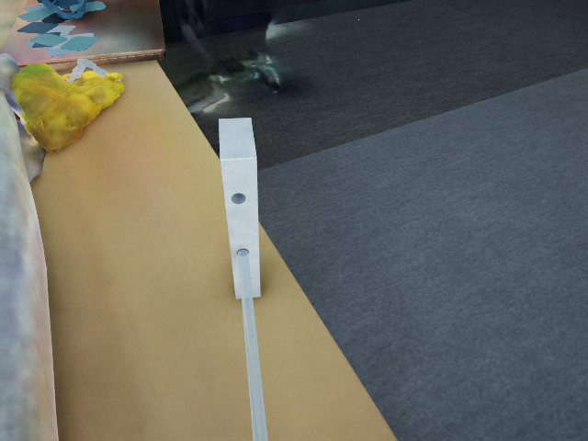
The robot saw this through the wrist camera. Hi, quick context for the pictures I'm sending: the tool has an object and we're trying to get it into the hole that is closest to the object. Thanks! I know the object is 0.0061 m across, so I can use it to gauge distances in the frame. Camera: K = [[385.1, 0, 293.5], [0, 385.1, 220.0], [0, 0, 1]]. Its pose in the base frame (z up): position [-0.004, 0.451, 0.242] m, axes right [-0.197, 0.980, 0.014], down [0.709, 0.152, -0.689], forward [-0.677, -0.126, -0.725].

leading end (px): (242, 253)
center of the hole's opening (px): (242, 252)
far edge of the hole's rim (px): (243, 256)
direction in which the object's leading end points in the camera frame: [-0.16, -0.70, 0.69]
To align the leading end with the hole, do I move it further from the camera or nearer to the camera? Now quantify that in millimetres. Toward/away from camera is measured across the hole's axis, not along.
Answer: further, 3.6 mm
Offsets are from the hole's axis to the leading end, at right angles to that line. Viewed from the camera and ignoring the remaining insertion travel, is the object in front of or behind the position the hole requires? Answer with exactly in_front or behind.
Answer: in_front
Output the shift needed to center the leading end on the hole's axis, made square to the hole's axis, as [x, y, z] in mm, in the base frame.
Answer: [0.1, -0.2, -3.6]
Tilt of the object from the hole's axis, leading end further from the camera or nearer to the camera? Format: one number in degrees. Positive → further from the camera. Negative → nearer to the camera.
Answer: +1
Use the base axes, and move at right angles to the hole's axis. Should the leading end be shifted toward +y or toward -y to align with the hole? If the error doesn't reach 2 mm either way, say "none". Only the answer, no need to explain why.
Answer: none
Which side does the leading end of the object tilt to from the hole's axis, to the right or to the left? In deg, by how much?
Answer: left, 1 degree
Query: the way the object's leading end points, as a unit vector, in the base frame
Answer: [-0.93, -0.35, -0.02]
